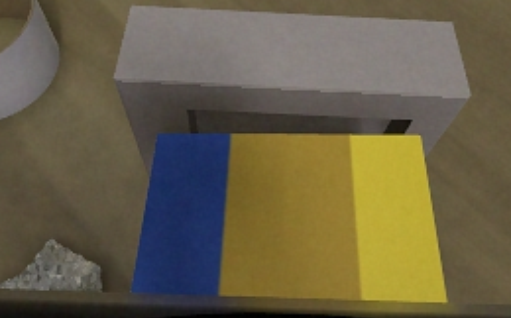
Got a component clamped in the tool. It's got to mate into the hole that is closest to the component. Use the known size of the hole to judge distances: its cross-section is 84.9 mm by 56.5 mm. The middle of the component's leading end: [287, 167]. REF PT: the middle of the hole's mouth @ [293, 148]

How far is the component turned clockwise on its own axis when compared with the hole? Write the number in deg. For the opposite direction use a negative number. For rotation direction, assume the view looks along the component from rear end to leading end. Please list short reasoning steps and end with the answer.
Across its leading end, its midline runs from [174, 166] to [404, 169]
Matched to the hole, that would run from [172, 162] to [401, 173]
So it's rolled about 6° anticlockwise
Final answer: -6
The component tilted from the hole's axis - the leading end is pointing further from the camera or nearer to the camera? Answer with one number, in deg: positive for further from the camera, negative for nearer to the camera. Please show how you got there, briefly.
If it were straight, the component would be seen about 66° from end-on
It's seen about 68° from end-on
Its rear end leans 68 - 66 = 2° further from the camera, so its leading end points nearer to the camera
Final answer: -2
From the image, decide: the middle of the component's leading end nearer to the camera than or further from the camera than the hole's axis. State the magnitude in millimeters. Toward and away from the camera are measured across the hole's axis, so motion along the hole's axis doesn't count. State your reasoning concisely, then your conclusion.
Leading end at [287, 167], hole at [293, 148]
Gap along the axis ≈ 18.3 mm
Pushed straight in, it lands at [287, 123]
Its miss has a component of 24.3 px nearer to the camera
Scale that way ≈ 1.15 px/mm
Offset = 24.3 / 1.15 = 21.1 mm
Final answer: 21.1 mm nearer
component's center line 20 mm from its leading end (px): [287, 222]
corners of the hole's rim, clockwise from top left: [186, 109], [413, 120], [377, 178], [196, 170]
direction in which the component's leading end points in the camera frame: [0.04, -0.83, 0.56]
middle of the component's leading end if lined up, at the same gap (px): [293, 189]
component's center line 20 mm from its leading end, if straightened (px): [287, 222]
